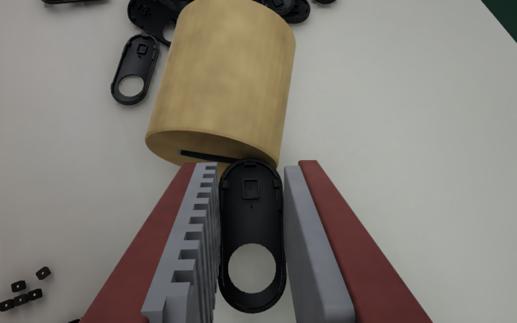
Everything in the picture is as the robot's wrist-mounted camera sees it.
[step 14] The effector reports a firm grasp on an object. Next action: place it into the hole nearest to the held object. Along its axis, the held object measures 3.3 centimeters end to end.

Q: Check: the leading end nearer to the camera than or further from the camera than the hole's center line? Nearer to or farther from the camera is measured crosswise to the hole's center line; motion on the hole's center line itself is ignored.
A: Nearer
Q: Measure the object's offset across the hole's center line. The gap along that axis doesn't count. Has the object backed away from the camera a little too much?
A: No
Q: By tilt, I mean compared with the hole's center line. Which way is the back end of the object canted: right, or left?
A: It's canted right.
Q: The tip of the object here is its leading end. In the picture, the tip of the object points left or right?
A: left
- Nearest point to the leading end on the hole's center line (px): (211, 158)
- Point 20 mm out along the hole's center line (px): (194, 241)
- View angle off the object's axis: 74°
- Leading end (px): (250, 157)
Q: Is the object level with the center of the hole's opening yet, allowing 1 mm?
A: Yes
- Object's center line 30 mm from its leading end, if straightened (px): (225, 298)
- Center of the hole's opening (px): (211, 157)
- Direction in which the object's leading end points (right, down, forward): [-0.02, -0.97, 0.26]
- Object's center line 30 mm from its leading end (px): (252, 299)
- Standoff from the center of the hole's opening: 0.2 mm
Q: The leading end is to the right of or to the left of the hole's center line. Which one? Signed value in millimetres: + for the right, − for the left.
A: 8.6
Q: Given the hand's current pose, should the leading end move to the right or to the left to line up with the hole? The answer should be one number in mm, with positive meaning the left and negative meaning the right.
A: 8.6
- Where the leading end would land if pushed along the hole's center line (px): (250, 156)
